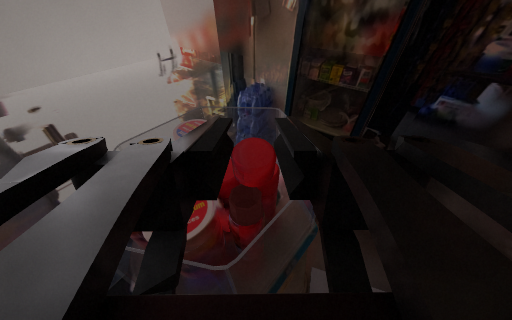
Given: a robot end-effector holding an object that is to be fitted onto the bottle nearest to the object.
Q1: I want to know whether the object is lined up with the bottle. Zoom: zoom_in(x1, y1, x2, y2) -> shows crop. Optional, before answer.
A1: zoom_in(190, 120, 310, 240)
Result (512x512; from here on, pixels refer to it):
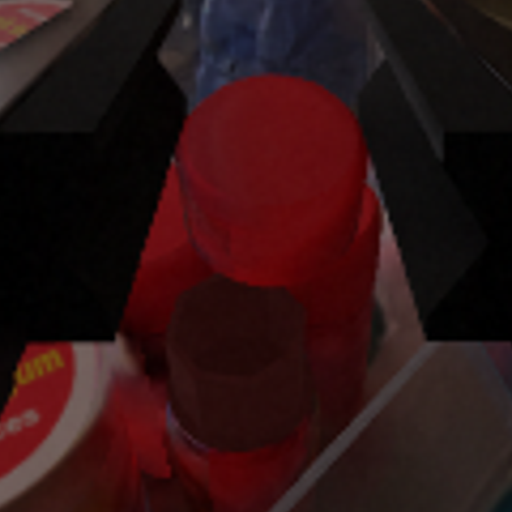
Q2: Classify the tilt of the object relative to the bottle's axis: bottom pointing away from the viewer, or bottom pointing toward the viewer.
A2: Away
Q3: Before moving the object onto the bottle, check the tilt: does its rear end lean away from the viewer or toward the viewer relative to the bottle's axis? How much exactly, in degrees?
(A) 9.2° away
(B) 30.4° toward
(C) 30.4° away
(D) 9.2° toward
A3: D
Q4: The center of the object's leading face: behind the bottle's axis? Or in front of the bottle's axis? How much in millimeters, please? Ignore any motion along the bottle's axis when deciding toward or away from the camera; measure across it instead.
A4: 12.5 mm behind
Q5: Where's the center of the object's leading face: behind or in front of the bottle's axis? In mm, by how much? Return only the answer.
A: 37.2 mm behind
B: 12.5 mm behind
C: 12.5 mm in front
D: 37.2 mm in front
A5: B
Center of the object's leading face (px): [272, 211]
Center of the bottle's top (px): [235, 324]
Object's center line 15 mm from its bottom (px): [272, 154]
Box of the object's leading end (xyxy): [185, 145, 359, 287]
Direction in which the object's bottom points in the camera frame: [-0.01, 0.61, 0.79]
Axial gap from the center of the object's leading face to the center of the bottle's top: 13.3 mm
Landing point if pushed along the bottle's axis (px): [273, 263]
